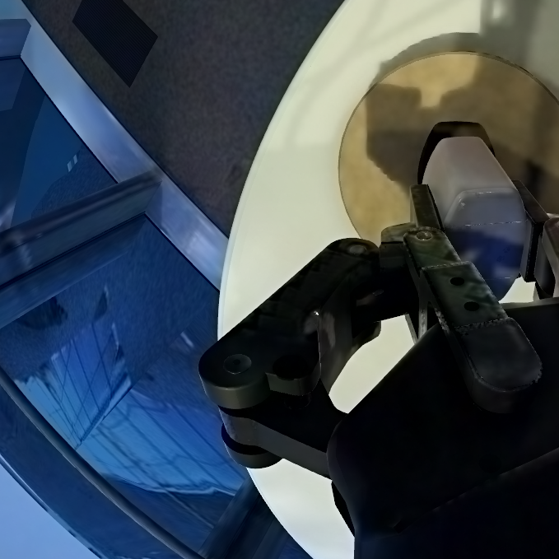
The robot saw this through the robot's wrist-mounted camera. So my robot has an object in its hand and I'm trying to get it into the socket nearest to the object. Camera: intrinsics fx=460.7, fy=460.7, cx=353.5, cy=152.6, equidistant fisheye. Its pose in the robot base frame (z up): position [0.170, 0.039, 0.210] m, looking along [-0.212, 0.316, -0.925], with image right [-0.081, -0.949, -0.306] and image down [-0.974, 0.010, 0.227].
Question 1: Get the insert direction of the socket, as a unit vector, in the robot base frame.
[0.00, 0.00, -1.00]
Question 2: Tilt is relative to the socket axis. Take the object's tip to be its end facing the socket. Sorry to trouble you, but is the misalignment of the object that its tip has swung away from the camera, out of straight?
No
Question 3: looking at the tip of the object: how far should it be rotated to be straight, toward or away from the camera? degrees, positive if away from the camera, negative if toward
+7°
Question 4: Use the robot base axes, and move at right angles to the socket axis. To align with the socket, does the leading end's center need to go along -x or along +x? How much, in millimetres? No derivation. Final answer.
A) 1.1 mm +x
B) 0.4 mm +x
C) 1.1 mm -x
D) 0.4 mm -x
A
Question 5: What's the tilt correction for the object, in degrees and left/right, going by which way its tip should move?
19° right
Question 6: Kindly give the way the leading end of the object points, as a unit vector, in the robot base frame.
[0.21, 0.28, -0.94]
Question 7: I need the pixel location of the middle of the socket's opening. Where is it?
(457, 180)
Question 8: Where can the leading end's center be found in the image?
(458, 190)
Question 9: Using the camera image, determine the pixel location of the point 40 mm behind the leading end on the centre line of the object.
(481, 251)
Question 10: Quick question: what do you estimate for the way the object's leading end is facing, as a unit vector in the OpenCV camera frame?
[0.01, -0.41, 0.91]
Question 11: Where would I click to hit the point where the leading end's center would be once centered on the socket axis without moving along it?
(455, 187)
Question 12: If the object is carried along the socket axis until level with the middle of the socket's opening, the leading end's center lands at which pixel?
(460, 182)
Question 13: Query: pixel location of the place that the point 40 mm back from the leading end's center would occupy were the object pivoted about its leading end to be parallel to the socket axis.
(446, 229)
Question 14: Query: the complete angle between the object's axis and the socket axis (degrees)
20°
